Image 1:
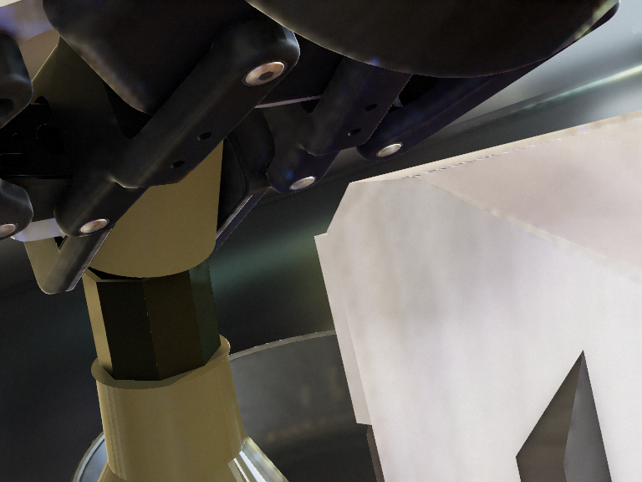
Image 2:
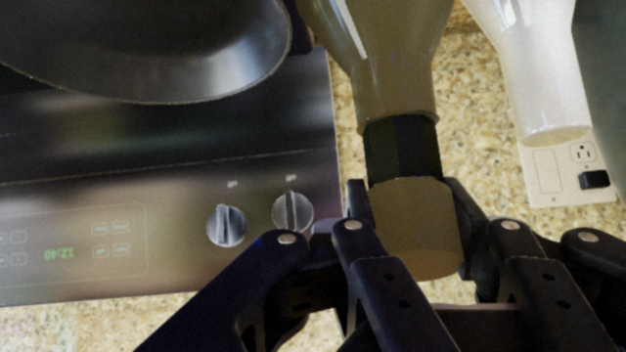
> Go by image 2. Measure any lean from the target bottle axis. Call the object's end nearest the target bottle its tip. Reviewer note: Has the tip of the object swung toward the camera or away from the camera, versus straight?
The tip has swung 18° away from the camera.

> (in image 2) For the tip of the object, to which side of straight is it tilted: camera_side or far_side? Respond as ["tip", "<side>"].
["tip", "far_side"]

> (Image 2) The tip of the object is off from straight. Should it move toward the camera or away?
toward

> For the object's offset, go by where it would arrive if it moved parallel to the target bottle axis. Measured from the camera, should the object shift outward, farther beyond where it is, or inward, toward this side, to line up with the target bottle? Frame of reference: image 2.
Inward

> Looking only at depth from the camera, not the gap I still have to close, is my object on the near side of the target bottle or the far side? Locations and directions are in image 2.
It's on the far side.

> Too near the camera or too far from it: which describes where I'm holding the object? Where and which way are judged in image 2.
Too far from it.
